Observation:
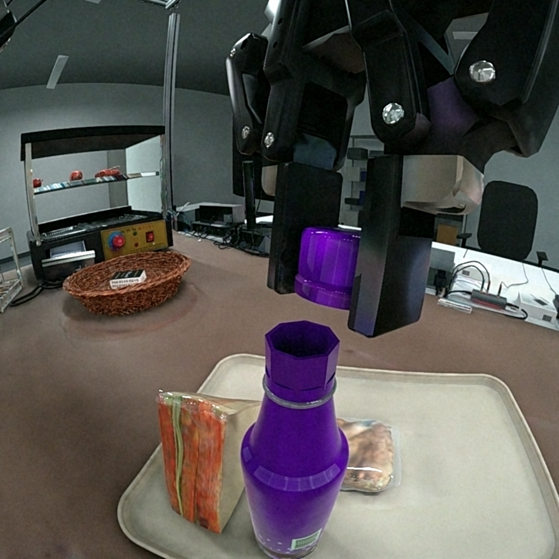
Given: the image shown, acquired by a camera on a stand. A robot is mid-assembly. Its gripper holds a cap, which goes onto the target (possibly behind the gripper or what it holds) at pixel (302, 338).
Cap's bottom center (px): [345, 294]
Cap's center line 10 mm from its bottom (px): [350, 259]
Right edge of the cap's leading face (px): [395, 300]
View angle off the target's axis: 58 degrees
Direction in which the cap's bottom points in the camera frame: [-0.09, 0.97, 0.22]
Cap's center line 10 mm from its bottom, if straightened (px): [349, 259]
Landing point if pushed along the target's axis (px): [339, 347]
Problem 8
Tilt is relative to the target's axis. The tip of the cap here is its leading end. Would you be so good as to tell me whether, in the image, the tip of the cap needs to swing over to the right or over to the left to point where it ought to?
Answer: It needs to swing 3° over to the right.
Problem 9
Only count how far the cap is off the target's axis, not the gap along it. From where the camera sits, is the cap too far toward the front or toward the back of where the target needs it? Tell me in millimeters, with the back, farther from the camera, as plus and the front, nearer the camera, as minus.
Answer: -3.5 mm
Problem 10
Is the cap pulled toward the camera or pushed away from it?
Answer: pulled
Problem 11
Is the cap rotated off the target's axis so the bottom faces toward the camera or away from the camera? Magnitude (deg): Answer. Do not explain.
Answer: 8 degrees toward
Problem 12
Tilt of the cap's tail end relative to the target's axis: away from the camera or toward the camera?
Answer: Away
